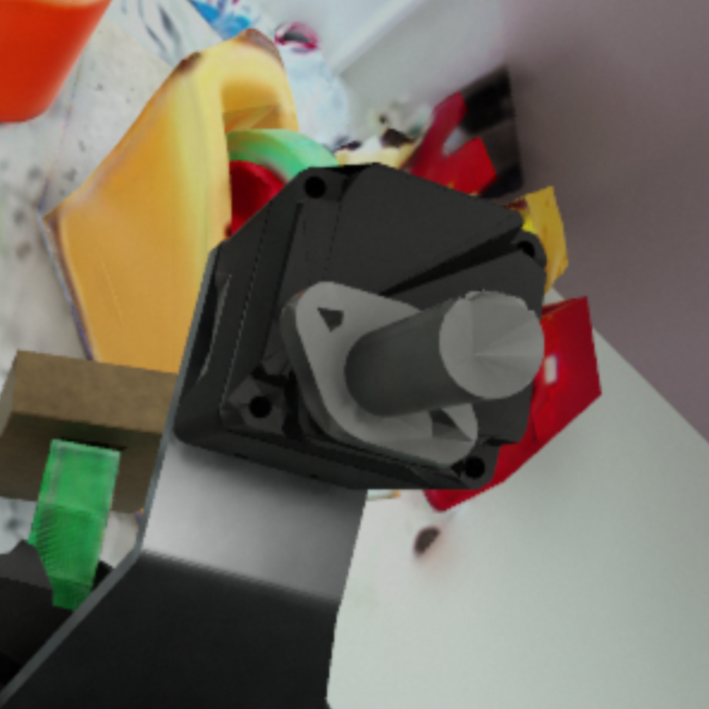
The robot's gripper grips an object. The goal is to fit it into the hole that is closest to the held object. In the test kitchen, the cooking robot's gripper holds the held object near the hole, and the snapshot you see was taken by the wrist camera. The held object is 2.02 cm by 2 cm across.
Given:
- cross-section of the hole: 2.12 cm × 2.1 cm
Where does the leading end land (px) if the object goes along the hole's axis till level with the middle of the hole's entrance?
[87, 442]

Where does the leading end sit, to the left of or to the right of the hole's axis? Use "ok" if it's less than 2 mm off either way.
ok

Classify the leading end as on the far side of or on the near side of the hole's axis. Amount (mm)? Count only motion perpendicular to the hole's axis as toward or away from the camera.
Can't tell exactly from this view: somewhere between 12 mm to the near side and 0 mm. I'd look again from closer, or from another side.

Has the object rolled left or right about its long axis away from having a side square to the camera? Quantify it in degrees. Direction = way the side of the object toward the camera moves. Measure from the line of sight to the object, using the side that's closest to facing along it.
5° left

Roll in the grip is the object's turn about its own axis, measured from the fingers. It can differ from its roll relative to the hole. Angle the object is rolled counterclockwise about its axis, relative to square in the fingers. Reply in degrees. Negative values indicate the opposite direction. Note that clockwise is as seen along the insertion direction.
16

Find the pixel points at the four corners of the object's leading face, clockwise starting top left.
[52, 438], [120, 451], [118, 470], [56, 458]

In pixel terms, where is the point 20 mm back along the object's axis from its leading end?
[72, 517]

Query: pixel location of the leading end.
[86, 454]

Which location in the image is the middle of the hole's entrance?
[85, 450]

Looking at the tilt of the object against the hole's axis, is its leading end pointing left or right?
right

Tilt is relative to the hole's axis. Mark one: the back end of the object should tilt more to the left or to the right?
right

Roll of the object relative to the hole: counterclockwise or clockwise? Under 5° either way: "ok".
counterclockwise
